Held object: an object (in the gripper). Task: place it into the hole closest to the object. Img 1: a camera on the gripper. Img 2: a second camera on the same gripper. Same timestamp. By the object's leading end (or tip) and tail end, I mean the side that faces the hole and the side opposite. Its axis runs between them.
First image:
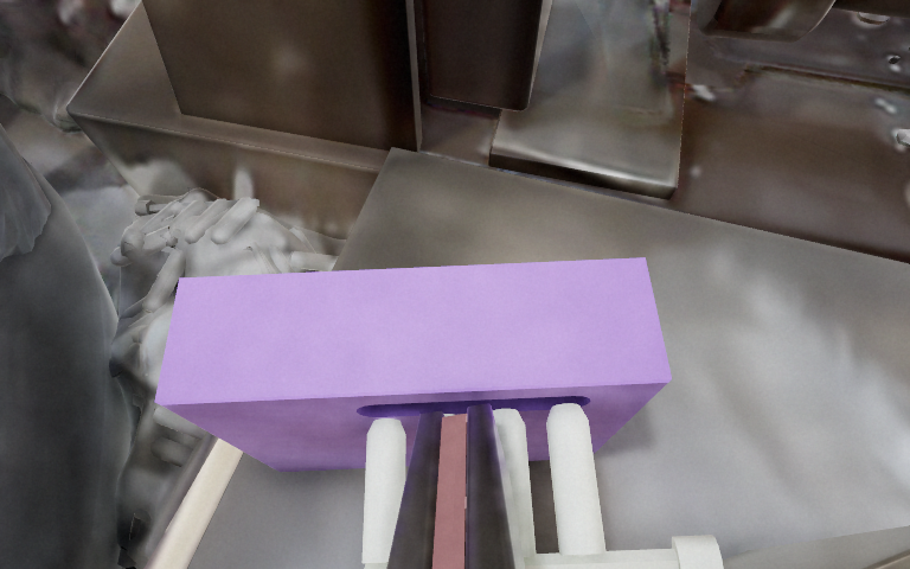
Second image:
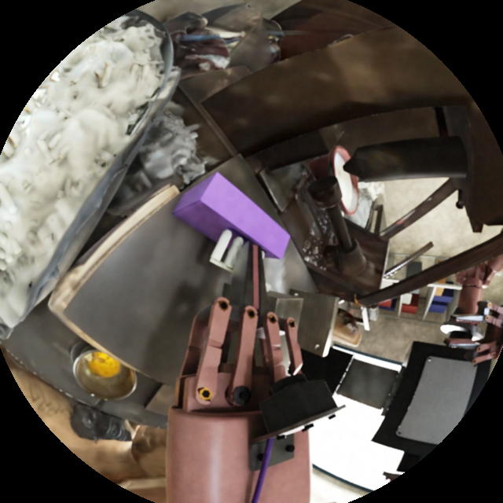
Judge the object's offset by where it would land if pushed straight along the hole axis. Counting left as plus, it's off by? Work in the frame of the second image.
2 mm
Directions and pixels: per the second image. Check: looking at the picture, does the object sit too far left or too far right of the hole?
Too far left
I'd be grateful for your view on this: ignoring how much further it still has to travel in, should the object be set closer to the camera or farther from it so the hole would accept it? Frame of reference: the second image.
closer
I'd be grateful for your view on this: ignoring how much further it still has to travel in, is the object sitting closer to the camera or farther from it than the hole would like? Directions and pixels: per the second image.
farther
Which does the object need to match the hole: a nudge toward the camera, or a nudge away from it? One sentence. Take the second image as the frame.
It needs a nudge toward the camera.
